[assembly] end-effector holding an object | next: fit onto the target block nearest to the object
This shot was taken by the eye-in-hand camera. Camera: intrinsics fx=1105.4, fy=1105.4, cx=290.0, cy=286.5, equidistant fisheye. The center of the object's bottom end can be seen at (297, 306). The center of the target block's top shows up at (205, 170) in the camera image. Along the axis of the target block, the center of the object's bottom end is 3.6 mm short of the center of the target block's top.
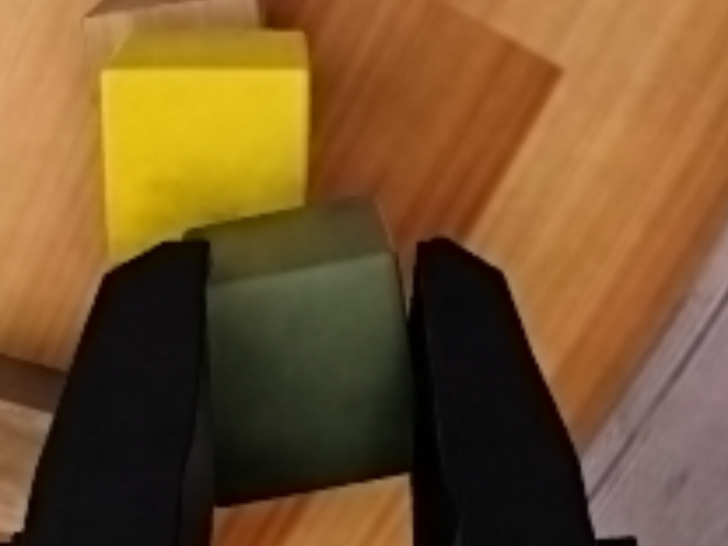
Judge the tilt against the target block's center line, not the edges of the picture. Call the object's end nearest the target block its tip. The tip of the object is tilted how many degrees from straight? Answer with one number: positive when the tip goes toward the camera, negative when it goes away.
-4°

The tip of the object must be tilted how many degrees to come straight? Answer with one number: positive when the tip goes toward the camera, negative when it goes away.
+4°

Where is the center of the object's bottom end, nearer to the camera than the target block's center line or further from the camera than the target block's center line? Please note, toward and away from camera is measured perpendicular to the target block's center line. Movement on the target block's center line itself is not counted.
further

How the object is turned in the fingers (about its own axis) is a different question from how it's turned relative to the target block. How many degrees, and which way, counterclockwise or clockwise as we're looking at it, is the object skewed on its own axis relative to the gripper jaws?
10 degrees counterclockwise

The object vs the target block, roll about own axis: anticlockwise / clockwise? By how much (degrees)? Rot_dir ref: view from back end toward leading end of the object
11 degrees anticlockwise
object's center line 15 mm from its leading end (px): (299, 348)
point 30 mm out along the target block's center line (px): (188, 252)
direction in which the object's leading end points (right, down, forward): [-0.01, -0.33, 0.94]
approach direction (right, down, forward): [-0.01, -0.39, 0.92]
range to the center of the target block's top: 14.8 cm
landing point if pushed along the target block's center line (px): (296, 296)
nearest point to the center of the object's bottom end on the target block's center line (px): (203, 178)
